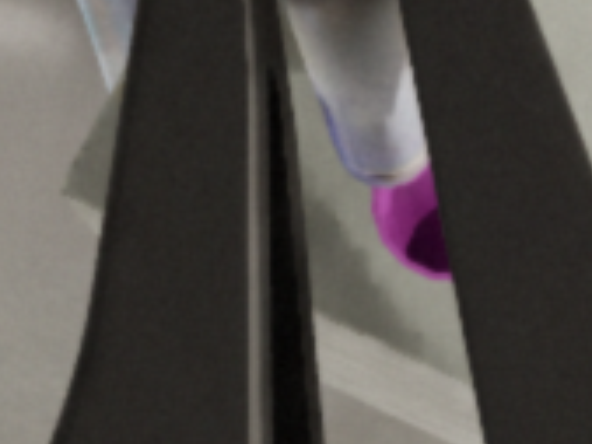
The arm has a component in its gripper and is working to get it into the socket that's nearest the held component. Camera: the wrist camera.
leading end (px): x=385, y=139
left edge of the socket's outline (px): x=378, y=199
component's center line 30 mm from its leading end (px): x=350, y=10
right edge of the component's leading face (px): x=435, y=138
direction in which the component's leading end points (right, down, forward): [0.06, 0.41, 0.91]
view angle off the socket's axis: 14°
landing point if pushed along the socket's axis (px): x=396, y=173
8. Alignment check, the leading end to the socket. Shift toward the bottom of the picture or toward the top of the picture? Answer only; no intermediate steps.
down
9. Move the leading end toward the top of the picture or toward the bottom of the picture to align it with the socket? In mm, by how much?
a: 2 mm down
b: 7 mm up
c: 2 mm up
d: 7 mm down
a
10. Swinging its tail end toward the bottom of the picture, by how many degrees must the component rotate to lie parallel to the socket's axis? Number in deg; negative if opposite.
1
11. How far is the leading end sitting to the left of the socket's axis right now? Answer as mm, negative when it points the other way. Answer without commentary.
5
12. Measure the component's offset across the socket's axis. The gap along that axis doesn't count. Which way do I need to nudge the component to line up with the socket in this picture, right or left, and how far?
Right, 5 mm
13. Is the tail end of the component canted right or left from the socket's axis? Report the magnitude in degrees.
right, 1°
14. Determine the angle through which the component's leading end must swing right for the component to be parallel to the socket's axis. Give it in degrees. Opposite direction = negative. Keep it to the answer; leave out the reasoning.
1
